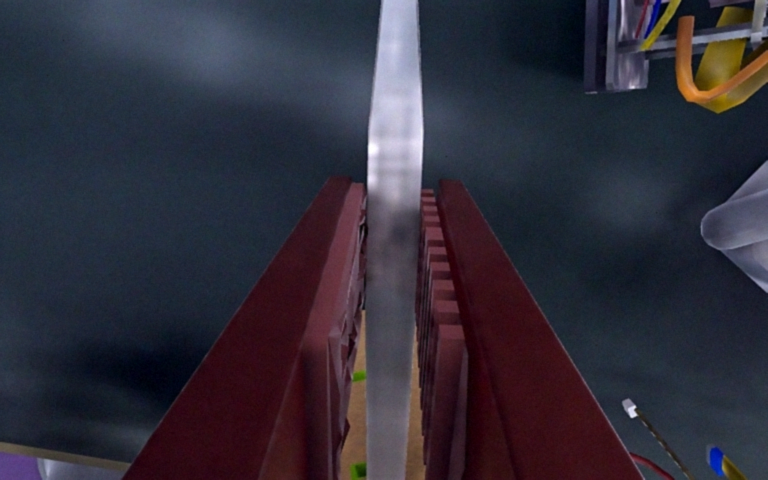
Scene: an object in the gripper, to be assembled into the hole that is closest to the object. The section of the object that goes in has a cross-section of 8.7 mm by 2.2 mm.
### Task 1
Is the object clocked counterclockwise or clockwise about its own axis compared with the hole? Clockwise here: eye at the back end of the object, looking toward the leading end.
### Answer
clockwise
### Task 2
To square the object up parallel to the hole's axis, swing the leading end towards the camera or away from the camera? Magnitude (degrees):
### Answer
towards, 2°
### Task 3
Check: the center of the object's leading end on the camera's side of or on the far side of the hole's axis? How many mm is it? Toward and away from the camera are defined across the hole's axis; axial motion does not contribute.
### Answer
camera's side, 7.2 mm
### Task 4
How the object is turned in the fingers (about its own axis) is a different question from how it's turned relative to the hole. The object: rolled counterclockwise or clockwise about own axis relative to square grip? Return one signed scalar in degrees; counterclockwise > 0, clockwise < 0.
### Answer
-1
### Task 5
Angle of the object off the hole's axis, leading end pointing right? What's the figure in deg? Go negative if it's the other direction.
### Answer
-10
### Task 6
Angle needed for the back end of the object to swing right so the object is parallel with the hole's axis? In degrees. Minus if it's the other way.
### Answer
-10
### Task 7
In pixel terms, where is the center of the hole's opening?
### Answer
[376, 467]
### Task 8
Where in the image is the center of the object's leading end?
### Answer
[385, 478]
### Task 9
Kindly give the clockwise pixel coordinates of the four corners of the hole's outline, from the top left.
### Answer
[355, 465], [396, 456], [398, 469], [355, 478]
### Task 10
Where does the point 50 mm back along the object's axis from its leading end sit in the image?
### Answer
[393, 279]
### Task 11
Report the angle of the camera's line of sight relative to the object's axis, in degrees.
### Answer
39°
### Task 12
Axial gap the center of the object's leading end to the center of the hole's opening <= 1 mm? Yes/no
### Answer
no
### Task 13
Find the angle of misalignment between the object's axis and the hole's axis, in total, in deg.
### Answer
11°
